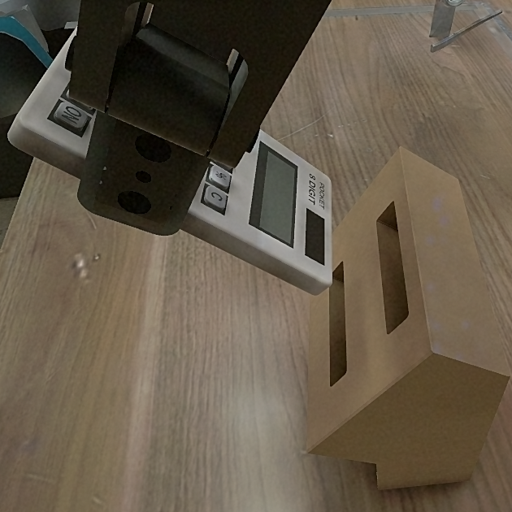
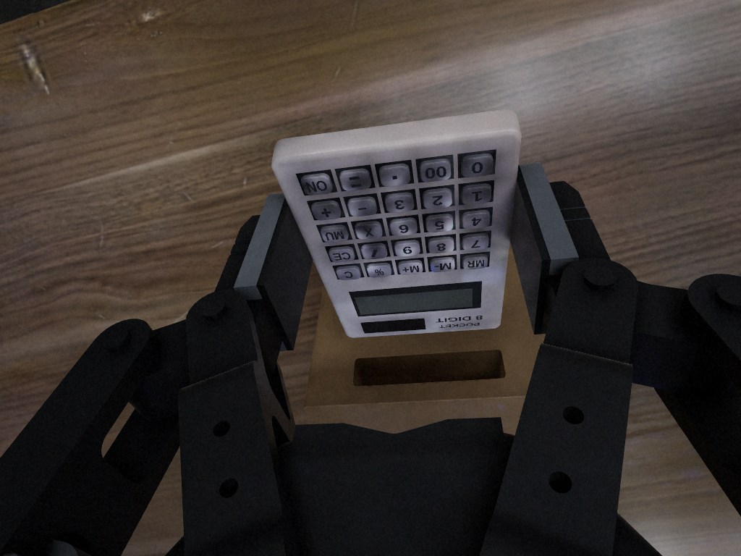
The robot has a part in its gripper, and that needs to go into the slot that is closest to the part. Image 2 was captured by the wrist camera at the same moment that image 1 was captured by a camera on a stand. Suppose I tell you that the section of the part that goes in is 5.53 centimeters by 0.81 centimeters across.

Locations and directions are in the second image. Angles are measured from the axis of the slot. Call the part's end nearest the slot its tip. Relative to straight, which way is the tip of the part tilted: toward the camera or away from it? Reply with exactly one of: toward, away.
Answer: away
